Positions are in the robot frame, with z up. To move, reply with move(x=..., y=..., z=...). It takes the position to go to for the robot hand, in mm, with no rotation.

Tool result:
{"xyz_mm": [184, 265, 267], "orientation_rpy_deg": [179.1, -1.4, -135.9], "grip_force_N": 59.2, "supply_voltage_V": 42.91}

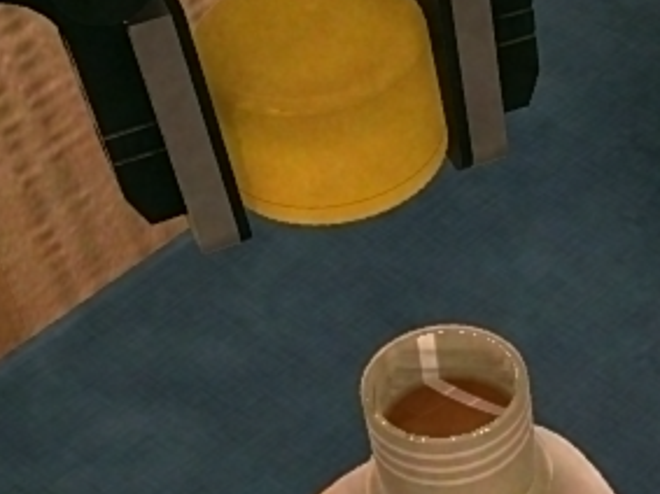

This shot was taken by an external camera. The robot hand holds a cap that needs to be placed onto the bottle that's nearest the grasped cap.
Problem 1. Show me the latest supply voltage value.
42.91 V
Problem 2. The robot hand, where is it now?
[184, 265, 267]
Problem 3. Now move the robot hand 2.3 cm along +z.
move(x=184, y=265, z=290)
